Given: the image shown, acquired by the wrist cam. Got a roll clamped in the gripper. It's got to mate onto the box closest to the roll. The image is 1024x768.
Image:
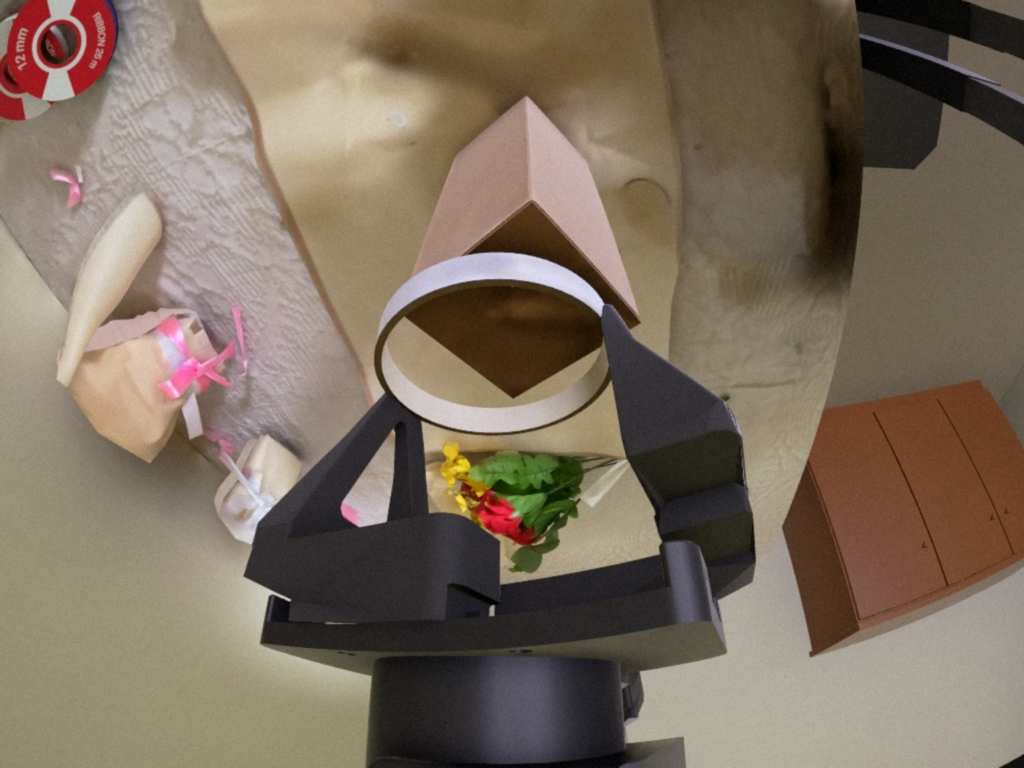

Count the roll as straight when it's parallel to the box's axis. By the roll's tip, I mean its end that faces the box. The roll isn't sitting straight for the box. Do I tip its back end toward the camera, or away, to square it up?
Toward

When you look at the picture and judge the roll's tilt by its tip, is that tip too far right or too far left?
The tip is too far left.

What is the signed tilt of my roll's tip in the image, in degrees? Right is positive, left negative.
-3.5°

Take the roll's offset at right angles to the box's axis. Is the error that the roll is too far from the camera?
Yes

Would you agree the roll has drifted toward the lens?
No

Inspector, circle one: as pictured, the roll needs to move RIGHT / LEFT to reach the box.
Right
